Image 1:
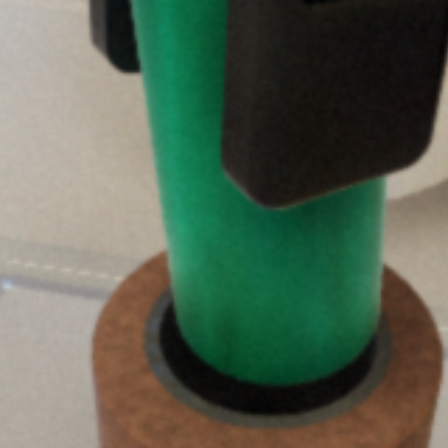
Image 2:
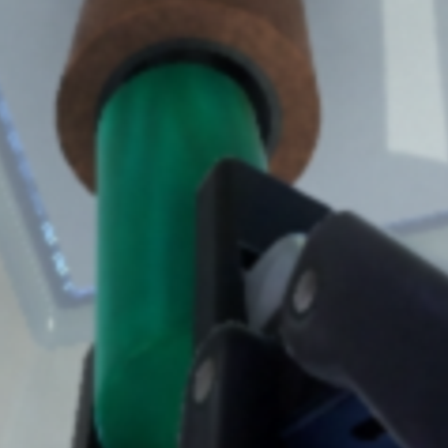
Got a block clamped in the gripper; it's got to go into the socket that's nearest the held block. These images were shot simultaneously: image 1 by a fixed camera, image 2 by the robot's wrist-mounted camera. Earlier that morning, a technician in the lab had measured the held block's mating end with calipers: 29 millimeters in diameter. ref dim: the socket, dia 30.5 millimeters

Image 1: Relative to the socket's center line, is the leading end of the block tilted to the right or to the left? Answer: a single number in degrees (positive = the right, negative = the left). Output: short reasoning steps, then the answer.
Leading end at (277, 305)
10 mm back along its center line: (276, 252)
If it were straight, that would be at (280, 248)
The difference has a component of 4.1 px to the left
At about 7.42 px/mm, that's 4.1 / 7.42 = 0.6 mm
Its rear end leans asin(0.6 / 10) = 3° that way, so its leading end points to the right
So: 3
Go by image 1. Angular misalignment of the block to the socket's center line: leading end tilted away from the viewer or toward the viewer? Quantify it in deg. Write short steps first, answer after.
Leading end at (277, 305)
10 mm back along its center line: (276, 252)
If it were straight, that would be at (280, 248)
The difference has a component of 3.8 px toward the viewer
At about 4.6 px/mm, that's 3.8 / 4.6 = 0.8 mm
Its rear end leans asin(0.8 / 10) = 5° that way, so its leading end points away from the viewer
So: 5 degrees away
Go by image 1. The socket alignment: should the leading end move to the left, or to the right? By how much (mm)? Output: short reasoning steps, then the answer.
Leading end at (277, 305), socket at (269, 329)
Gap along the axis ≈ 2.9 mm
Pushed straight in, it lands at (276, 321)
Its miss has a component of 7.2 px to the right
Scale that way ≈ 7.06 px/mm
Offset = 7.2 / 7.06 = 1.0 mm
So: 1.0 mm left
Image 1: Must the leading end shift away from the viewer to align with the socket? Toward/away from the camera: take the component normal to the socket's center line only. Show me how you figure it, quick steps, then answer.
Image 1: leading end at (277, 305), socket at (269, 329)
Image 2: leading end at (176, 130), socket at (188, 121)
Let g be the gap along the axis, d the offset away from image 1's camera, and s the offset to the right in image 1
s ≈ 1.0 mm
In image 1 it looks 3.4 mm out along the axis: 0.73 g + 0.68 d = 3.4
In image 2 it looks -2.0 mm across the axis (right is positive): -0.89 d - 0.45 s = -2.0
Solving: g = 3.0 mm, d = 1.7 mm
So: no
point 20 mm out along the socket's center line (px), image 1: (275, 213)
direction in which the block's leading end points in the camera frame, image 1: [0.01, 0.84, 0.55]
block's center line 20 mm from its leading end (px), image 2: (184, 202)
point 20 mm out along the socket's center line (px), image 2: (184, 191)
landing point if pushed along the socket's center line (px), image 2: (177, 120)
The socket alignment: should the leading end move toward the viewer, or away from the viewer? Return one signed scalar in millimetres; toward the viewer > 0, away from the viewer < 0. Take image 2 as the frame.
-0.1
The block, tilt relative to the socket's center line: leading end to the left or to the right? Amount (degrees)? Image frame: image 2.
6 degrees left
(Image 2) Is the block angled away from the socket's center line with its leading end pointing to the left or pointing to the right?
left
